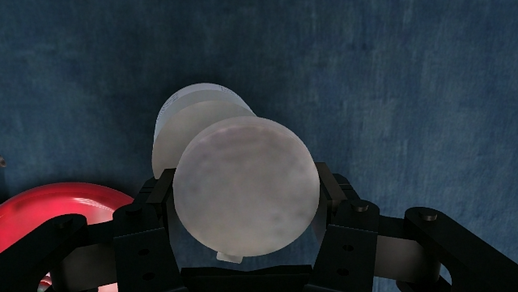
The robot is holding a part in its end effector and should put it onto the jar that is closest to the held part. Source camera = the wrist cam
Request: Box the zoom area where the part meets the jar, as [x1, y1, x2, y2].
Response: [140, 0, 410, 270]
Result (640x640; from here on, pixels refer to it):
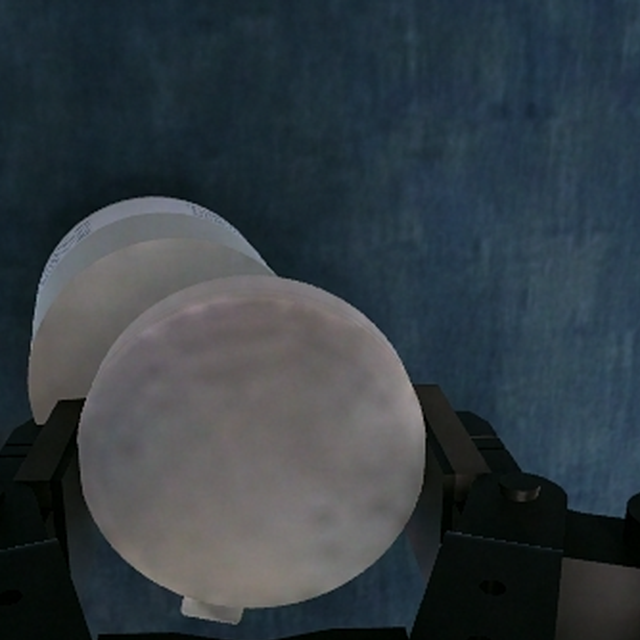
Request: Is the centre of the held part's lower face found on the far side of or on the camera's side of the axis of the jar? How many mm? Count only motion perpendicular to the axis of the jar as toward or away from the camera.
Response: Far side, 8 mm
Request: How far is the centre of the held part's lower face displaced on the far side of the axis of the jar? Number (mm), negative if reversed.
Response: +8
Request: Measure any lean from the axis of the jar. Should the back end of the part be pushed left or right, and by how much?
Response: Right, 11°
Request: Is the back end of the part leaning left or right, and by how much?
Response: Left, 11°
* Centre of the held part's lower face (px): (252, 433)
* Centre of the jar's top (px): (176, 379)
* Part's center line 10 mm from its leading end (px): (252, 462)
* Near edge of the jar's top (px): (122, 246)
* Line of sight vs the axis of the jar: 21°
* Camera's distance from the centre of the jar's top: 15.1 cm
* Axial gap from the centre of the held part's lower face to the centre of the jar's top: 13 mm
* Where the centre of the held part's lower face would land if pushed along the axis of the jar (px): (238, 402)
